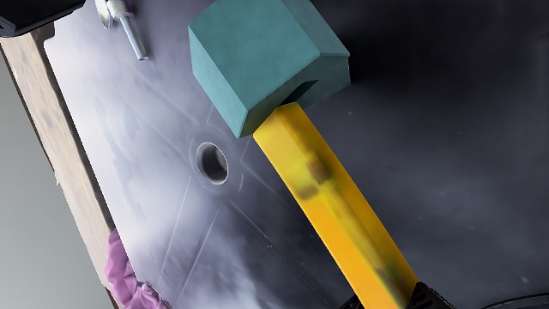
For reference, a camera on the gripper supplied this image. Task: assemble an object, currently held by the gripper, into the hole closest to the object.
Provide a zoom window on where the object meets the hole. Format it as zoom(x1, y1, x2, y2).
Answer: zoom(160, 40, 400, 280)
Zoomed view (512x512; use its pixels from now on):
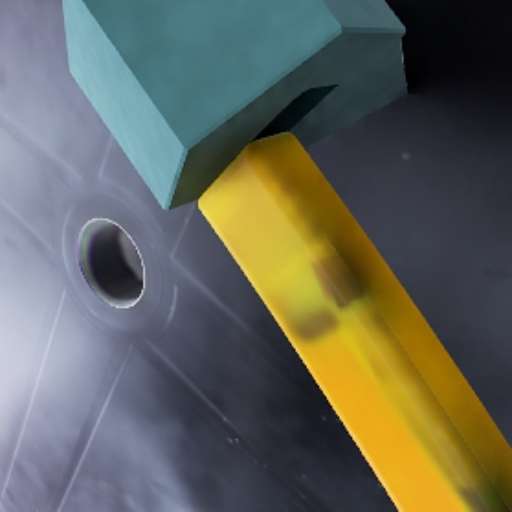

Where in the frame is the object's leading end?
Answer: [238, 164]

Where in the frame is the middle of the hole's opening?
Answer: [281, 125]

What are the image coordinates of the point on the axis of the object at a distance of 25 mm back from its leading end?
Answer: [309, 273]

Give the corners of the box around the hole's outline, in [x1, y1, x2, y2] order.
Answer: [225, 83, 339, 167]

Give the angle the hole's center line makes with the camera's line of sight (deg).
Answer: 77°

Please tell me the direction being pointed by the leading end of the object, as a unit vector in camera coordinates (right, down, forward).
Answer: [-0.54, -0.84, 0.09]

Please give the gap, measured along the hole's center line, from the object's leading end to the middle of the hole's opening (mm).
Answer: 2 mm

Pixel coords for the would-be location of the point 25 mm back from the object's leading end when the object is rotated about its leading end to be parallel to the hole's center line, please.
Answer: [313, 270]

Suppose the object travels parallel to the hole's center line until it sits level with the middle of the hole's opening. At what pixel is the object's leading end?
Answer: [233, 157]

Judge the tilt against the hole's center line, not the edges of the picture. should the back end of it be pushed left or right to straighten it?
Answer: right

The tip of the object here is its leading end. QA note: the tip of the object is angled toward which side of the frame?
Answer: Right

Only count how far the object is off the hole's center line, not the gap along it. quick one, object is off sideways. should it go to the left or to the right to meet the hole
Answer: to the right

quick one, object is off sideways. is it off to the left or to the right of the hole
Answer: to the left

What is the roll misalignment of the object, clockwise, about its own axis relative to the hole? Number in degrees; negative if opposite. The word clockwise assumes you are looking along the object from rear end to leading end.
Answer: -5

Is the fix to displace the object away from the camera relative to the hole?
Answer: Yes

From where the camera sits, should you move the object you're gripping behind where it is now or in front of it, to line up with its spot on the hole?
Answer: Behind
